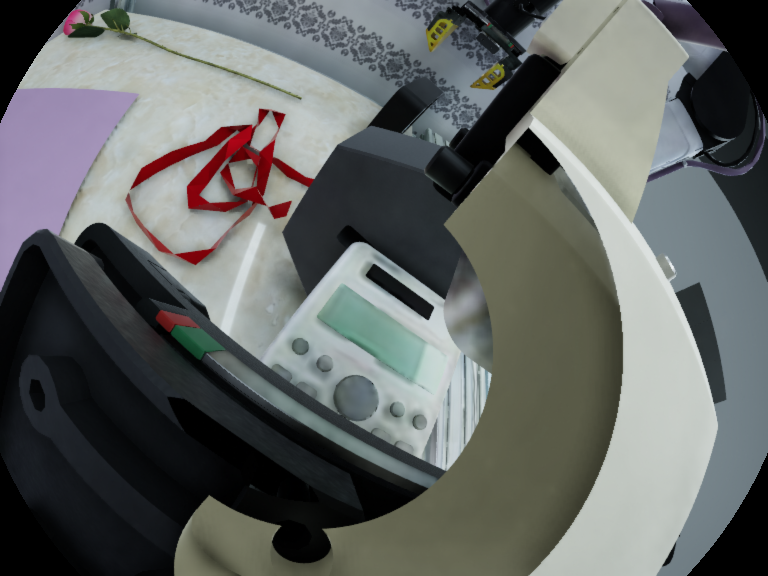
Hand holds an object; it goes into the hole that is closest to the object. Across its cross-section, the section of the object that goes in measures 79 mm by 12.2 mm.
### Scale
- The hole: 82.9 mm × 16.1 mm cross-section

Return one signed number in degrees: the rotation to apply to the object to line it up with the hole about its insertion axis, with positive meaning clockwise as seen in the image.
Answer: 11.4
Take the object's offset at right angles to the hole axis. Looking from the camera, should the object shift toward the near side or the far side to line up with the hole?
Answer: Far side
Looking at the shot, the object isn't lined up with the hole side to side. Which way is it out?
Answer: Right
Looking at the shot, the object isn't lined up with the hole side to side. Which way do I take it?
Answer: Left
